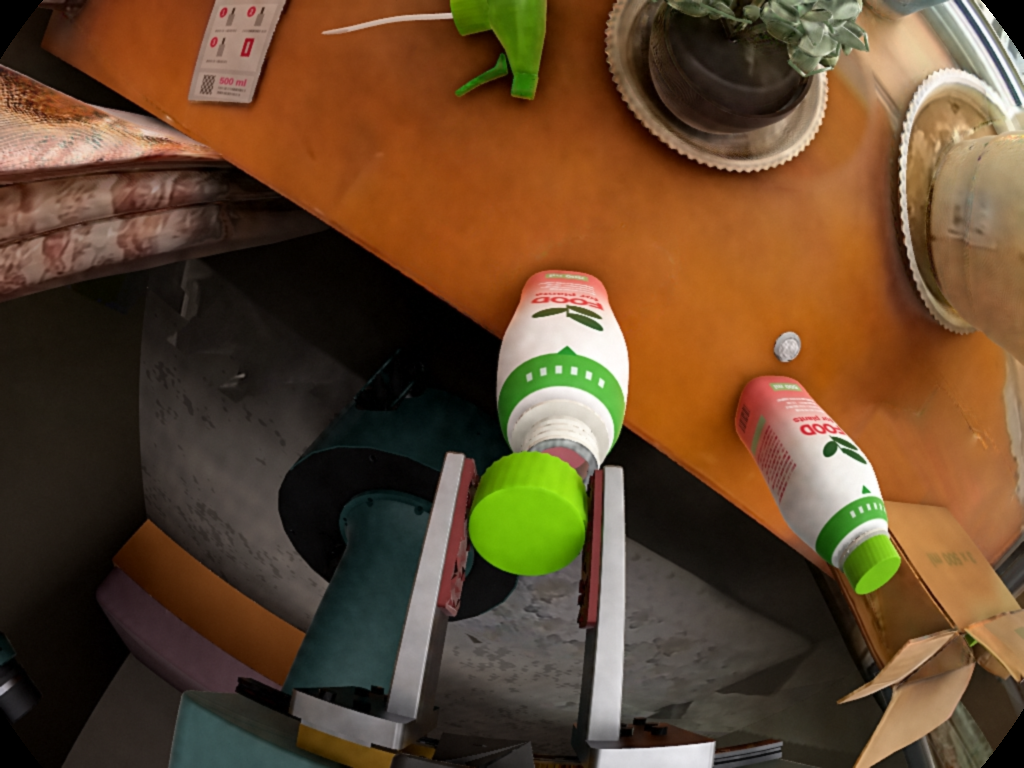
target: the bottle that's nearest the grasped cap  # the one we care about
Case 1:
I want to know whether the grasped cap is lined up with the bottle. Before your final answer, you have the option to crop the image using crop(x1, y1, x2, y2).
crop(420, 340, 640, 560)
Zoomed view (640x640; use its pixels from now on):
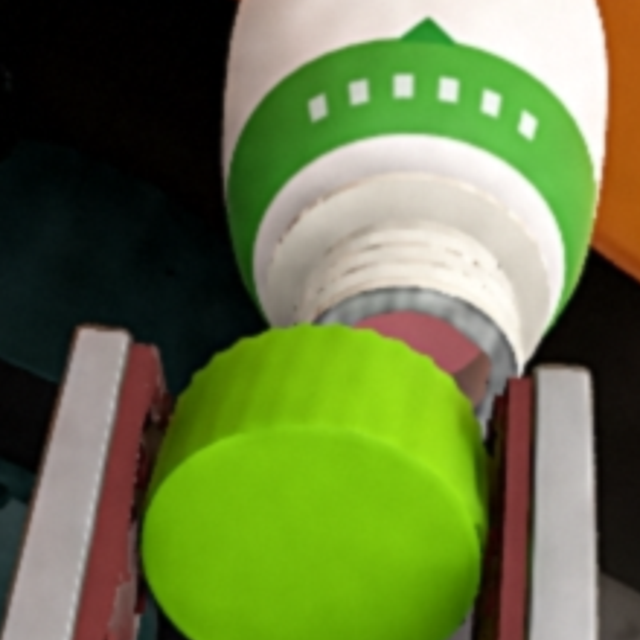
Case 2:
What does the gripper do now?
Swing the grasped cap's rear end 8 degrees farther from the camera, pivoting on its leading end. Move the grasped cap 7 mm right and 2 mm farther from the camera. Then push it straight on.
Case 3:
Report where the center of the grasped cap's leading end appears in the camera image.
(325, 464)
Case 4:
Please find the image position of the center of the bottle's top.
(404, 381)
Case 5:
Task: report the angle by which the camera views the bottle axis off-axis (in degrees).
38 degrees
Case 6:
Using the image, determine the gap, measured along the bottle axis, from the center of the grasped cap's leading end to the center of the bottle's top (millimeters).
17 mm
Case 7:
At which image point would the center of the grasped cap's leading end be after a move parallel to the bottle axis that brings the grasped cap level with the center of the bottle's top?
(338, 358)
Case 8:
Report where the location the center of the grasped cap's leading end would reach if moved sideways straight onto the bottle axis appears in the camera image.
(399, 487)
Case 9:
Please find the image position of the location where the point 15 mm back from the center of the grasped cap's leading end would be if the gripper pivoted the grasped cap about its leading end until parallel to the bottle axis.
(311, 576)
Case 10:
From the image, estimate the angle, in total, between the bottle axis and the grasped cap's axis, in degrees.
8 degrees
